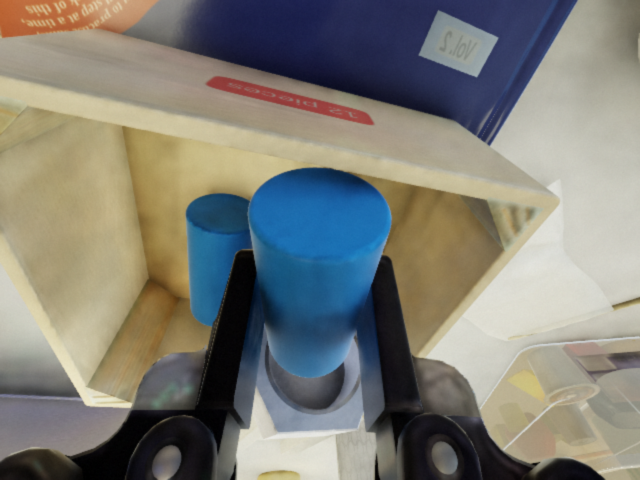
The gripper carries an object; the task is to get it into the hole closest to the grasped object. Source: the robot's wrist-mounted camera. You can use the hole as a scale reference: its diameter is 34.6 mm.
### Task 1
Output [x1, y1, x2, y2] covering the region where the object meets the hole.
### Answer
[190, 190, 480, 480]
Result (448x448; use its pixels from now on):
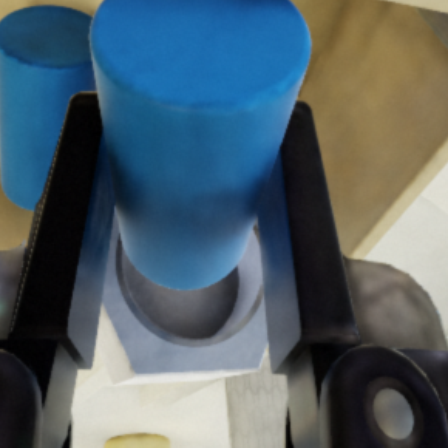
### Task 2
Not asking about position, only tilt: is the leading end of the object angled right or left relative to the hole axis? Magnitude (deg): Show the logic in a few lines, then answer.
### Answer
Leading end at (185, 224)
50 mm back along its center line: (197, 74)
If it were straight, that would be at (263, 113)
The difference has a component of 62.4 px left
At about 6.59 px/mm, that's 62.4 / 6.59 = 9.5 mm
Its rear end leans asin(9.5 / 50) = 11° that way, so its leading end points right
=> Right, 11°
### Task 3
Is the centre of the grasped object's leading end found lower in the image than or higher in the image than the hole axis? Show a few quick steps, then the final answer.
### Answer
Leading end at (185, 224), hole at (194, 256)
Gap along the axis ≈ 7.8 mm
Pushed straight in, it lands at (178, 234)
Its miss has a component of 20.7 px up in the image
Scale that way ≈ 4.25 px/mm
Offset = 20.7 / 4.25 = 4.9 mm
=> Higher
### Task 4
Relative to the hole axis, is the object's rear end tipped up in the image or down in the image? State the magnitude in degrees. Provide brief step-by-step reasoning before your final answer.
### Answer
Leading end at (185, 224)
50 mm back along its center line: (197, 74)
If it were straight, that would be at (263, 113)
The difference has a component of 33.9 px up in the image
At about 5.64 px/mm, that's 33.9 / 5.64 = 6.0 mm
Its rear end leans asin(6.0 / 50) = 7° that way, so its leading end points down in the image
=> Up, 7°
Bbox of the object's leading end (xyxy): [120, 168, 248, 291]
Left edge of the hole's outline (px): (121, 251)
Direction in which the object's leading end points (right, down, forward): [-0.06, 0.69, 0.72]
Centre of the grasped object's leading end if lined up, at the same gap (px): (202, 247)
